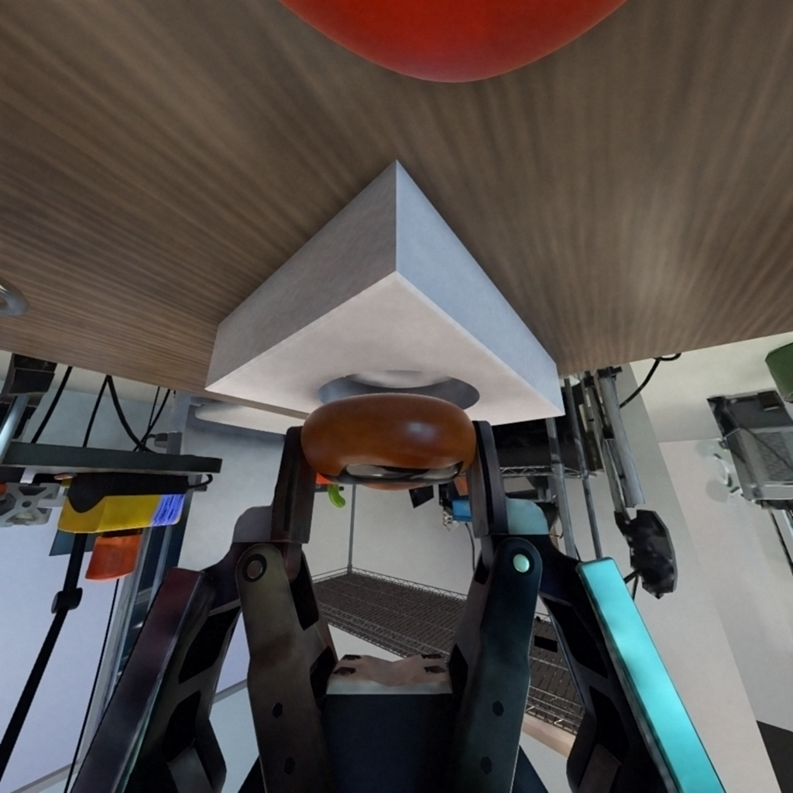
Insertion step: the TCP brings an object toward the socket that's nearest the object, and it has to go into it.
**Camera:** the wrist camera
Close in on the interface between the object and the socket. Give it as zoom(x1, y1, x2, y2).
zoom(230, 240, 610, 620)
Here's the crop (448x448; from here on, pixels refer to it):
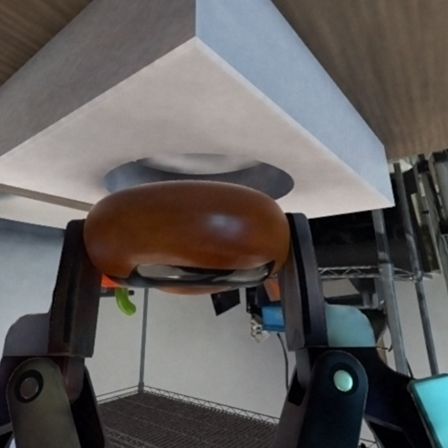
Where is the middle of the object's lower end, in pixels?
[186, 201]
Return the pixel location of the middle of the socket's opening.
[198, 190]
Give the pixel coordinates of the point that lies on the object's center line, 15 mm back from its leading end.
[187, 247]
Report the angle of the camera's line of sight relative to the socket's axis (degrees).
73
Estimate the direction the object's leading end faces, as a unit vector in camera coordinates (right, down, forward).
[-0.03, -0.96, 0.29]
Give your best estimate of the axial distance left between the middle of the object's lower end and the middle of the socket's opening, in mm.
5.6
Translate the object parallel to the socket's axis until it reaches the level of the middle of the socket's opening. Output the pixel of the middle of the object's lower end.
[186, 185]
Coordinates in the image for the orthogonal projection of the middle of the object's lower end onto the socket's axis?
[198, 205]
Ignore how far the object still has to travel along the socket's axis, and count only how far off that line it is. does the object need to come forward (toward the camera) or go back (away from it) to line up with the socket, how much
back, 5.6 mm
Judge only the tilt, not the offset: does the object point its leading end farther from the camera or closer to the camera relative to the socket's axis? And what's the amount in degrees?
1 deg closer
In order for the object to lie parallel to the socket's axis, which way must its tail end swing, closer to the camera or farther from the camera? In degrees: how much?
1 deg closer
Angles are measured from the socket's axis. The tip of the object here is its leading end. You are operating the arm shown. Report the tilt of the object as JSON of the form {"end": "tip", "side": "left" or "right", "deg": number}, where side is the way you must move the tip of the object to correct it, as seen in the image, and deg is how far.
{"end": "tip", "side": "right", "deg": 2}
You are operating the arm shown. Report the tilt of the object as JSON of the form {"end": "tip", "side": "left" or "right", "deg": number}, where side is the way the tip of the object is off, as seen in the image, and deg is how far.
{"end": "tip", "side": "left", "deg": 2}
